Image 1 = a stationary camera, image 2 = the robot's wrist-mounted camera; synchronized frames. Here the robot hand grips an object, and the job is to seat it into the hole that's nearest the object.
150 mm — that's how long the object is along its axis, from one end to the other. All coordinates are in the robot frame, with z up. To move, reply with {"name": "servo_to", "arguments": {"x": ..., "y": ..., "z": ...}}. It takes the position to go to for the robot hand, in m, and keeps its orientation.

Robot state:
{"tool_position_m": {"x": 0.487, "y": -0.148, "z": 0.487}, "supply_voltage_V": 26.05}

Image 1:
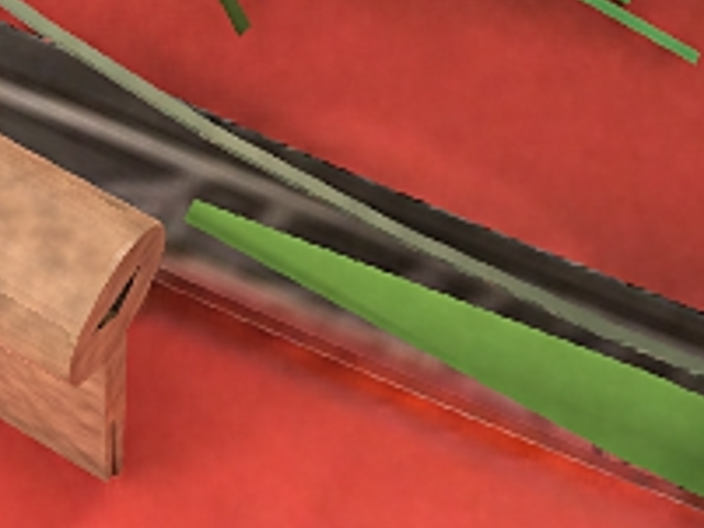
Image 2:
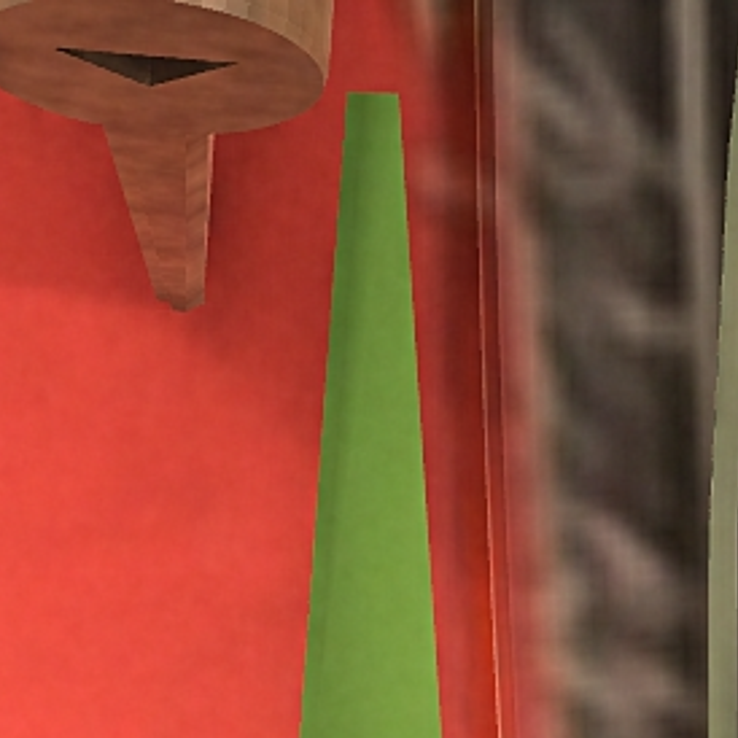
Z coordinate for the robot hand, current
0.487 m
